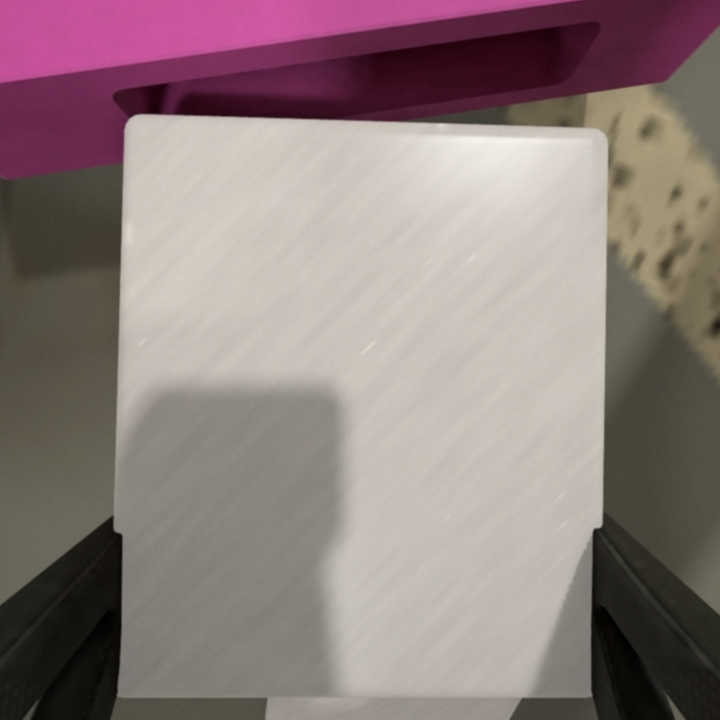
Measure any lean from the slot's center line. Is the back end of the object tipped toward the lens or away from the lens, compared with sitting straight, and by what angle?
Away from the lens, 8°
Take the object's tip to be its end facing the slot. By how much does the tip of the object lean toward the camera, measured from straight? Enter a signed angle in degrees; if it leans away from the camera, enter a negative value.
8°
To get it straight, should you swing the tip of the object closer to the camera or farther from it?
farther
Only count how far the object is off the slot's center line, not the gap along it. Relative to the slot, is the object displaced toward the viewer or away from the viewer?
Away from the viewer
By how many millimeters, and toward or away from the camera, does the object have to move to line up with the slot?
2 mm toward the camera.
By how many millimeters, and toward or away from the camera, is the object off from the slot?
2 mm away from the camera.
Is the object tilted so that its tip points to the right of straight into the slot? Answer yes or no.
yes
